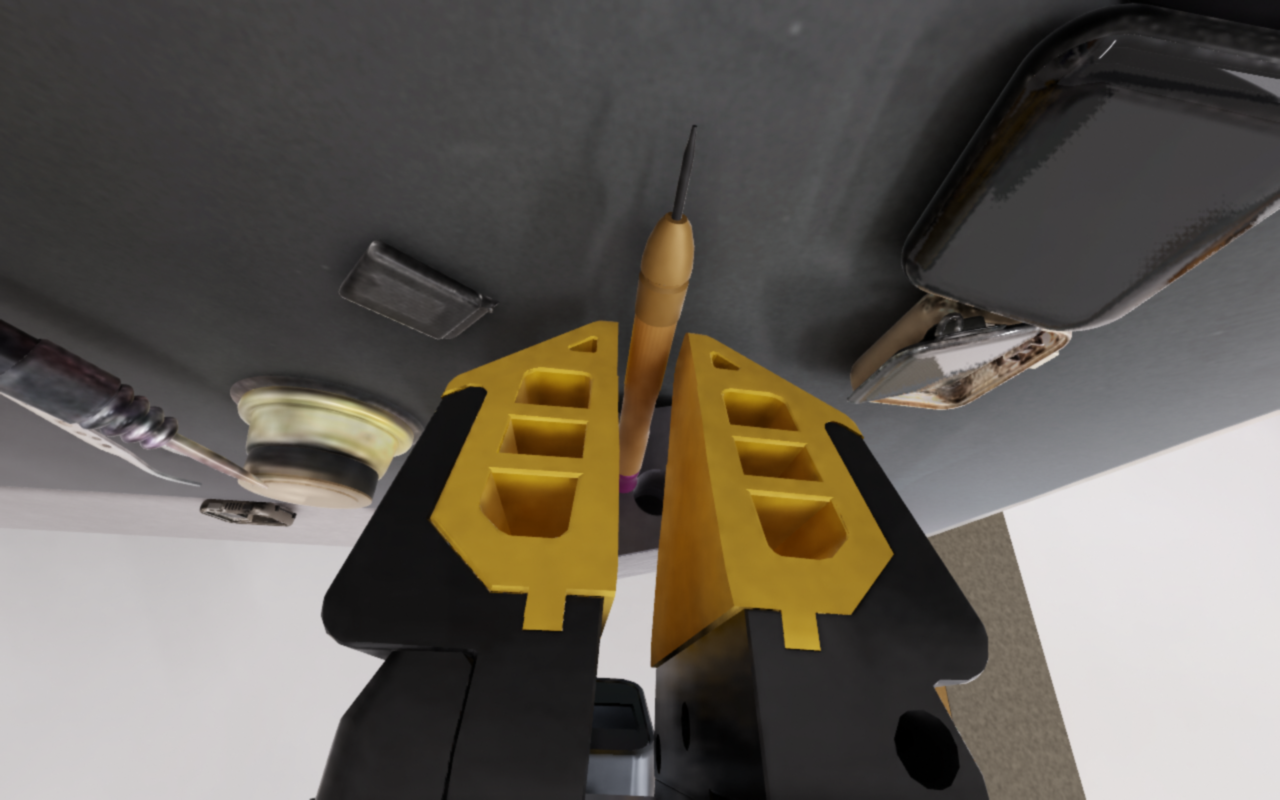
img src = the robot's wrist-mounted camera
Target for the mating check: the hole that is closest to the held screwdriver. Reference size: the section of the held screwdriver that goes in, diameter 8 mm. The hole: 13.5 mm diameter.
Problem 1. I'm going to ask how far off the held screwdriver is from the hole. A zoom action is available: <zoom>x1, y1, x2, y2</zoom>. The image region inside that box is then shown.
<zoom>510, 350, 720, 560</zoom>
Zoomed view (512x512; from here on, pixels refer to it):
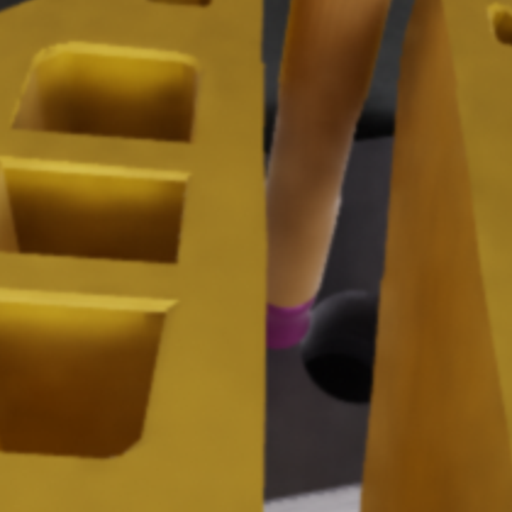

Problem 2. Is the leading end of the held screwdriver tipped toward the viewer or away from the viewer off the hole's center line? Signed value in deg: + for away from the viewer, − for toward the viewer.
-13

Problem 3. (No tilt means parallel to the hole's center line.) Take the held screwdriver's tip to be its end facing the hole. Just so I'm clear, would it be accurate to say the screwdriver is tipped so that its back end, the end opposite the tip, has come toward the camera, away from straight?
No

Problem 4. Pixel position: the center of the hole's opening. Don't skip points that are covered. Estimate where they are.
(357, 345)

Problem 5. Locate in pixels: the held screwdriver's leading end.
(275, 321)

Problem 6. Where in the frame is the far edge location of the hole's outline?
(372, 292)

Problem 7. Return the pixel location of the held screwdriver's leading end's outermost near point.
(266, 350)

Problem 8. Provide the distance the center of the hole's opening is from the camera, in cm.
14.5 cm

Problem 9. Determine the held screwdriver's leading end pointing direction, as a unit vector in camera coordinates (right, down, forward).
[-0.13, 0.63, 0.77]

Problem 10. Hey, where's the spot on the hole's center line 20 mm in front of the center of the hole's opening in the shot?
(380, 290)

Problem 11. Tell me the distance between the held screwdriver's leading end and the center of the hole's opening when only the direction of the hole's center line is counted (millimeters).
2 mm

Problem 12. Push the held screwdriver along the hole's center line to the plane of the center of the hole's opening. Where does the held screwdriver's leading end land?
(275, 325)
